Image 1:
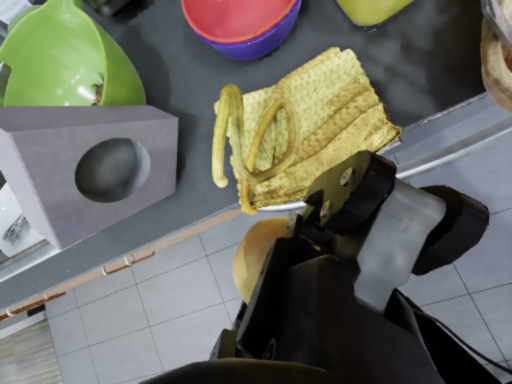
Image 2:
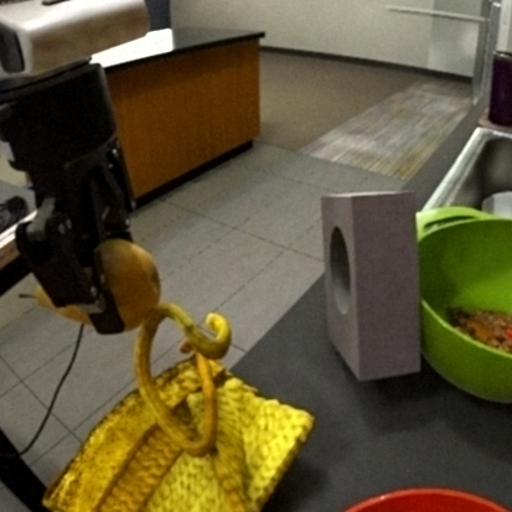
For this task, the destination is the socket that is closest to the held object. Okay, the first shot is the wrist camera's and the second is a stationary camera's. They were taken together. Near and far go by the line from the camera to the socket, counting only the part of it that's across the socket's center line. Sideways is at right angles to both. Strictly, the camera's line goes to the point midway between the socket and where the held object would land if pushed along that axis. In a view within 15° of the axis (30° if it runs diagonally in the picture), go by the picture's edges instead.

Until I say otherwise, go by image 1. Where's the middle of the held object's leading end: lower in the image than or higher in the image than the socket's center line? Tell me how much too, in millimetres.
0 mm
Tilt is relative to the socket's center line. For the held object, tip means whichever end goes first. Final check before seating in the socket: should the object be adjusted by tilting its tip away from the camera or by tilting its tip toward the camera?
It should be adjusted by tilting its tip 8.0° away from the camera.
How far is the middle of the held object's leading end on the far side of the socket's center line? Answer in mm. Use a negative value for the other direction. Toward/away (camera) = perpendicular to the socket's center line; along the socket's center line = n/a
-3
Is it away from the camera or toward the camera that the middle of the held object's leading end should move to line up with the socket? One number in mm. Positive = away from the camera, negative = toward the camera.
3
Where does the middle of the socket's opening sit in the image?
(118, 171)
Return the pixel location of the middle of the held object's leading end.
(240, 243)
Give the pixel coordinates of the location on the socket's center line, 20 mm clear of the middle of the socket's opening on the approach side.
(134, 180)
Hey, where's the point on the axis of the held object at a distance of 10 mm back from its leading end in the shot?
(252, 249)
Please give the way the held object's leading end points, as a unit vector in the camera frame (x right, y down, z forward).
[-0.89, -0.45, 0.09]
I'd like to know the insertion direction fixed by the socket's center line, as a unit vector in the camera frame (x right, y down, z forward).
[-0.87, -0.43, 0.23]
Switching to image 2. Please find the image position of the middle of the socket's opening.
(339, 270)
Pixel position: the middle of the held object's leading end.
(155, 280)
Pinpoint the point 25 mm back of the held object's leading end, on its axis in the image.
(124, 284)
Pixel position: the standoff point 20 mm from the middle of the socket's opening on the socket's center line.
(312, 272)
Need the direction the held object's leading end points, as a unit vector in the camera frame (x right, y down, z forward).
[0.98, -0.17, 0.09]
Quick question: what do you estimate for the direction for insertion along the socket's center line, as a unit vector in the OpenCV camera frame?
[0.98, -0.05, 0.18]
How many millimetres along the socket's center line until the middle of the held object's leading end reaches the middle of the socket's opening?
134 mm
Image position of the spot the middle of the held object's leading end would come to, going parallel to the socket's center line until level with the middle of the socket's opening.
(339, 267)
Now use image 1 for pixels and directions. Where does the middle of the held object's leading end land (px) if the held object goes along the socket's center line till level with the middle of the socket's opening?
(116, 170)
